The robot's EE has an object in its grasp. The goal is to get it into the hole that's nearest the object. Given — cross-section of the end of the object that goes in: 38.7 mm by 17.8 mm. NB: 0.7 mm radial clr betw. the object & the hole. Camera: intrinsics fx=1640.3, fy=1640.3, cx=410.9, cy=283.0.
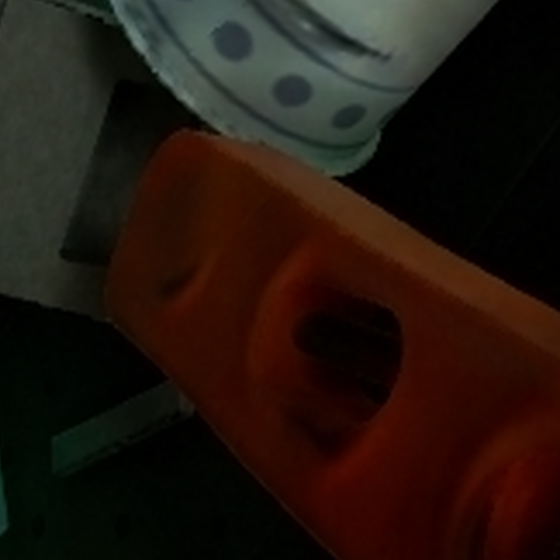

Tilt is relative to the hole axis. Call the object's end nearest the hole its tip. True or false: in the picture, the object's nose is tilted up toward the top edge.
True
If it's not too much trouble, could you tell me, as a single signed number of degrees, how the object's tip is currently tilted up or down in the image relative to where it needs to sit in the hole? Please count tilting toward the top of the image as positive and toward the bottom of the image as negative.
+6.0°
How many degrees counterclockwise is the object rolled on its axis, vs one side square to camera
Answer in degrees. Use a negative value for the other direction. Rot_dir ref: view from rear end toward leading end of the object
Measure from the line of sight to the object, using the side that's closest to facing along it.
+19.8
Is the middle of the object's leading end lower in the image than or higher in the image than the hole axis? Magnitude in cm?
0.01 cm higher
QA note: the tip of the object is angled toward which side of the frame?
Left
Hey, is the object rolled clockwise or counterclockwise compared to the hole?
Clockwise
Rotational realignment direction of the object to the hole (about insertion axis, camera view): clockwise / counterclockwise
counterclockwise
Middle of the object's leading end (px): [171, 217]
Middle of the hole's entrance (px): [134, 178]
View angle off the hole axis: 15.1°
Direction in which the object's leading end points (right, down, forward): [-0.49, -0.33, 0.80]
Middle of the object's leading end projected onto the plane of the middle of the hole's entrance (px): [134, 177]
